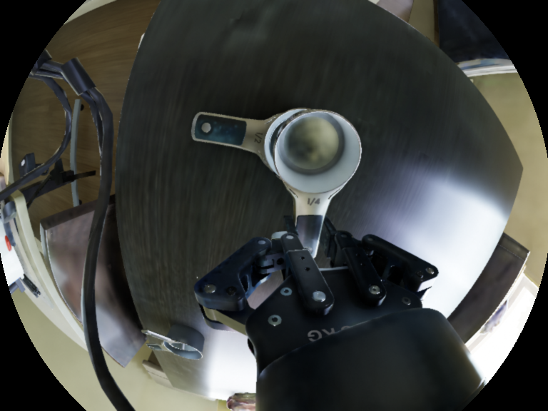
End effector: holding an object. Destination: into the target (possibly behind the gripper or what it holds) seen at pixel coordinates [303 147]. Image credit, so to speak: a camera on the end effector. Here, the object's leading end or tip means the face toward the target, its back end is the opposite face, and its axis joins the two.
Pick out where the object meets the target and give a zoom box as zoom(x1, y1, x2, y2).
zoom(220, 60, 380, 220)
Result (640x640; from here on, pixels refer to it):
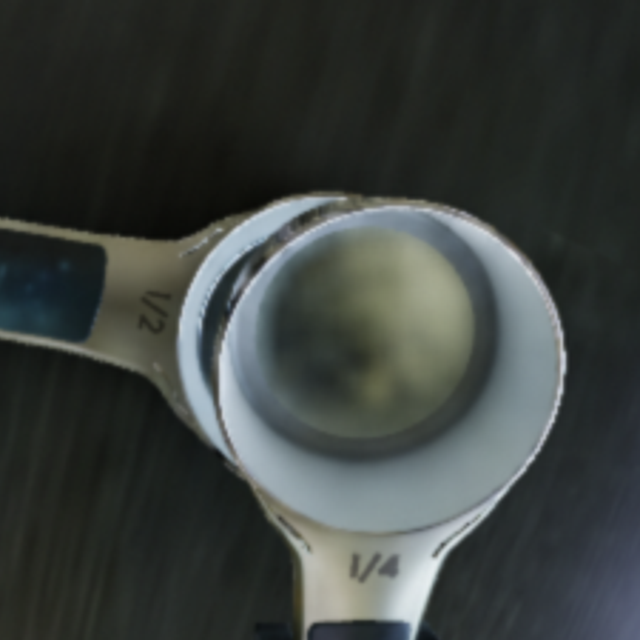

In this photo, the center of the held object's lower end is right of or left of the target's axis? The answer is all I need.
right

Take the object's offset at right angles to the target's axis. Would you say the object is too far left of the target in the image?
No

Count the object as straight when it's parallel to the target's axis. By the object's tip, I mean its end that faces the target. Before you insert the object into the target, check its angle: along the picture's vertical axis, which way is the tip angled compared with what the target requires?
Up

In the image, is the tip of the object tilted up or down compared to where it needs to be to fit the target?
up

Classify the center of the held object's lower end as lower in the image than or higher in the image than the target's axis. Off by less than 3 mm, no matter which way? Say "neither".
higher

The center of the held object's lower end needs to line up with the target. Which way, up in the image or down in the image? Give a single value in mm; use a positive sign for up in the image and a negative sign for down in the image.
-5
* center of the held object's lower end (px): [366, 335]
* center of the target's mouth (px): [334, 350]
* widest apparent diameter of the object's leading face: 275 px
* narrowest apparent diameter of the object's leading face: 260 px
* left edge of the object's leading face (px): [225, 332]
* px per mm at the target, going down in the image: 4.4
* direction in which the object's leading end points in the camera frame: [-0.01, -0.58, 0.81]
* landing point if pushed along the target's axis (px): [340, 330]
